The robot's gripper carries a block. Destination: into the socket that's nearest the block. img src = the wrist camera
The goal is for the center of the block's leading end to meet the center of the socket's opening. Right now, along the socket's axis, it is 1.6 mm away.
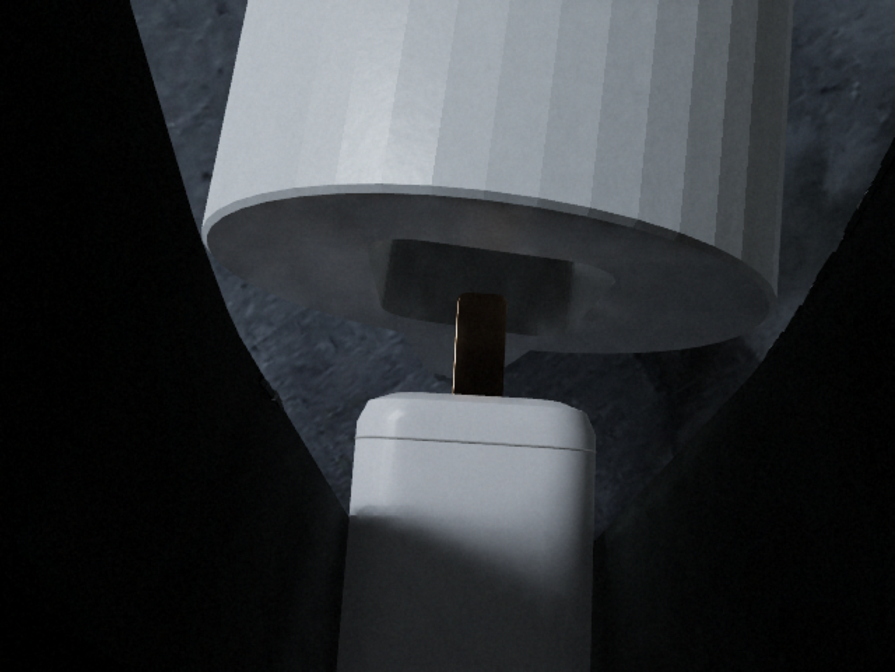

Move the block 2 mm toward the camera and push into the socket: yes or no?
No. That move goes the wrong way. Swing the block's tail end 4 deg left, pivoting on its leading end. Turn it 3 deg clockwise, as seen from its tail end. Move the block 2 mm away from the camera. Then slide it straight in.
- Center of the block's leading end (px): [481, 305]
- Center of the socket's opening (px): [481, 296]
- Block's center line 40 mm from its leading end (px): [464, 625]
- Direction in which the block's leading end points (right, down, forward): [0.06, -0.98, 0.19]
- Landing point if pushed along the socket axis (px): [483, 294]
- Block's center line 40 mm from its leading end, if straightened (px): [440, 622]
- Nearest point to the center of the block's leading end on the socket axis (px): [479, 308]
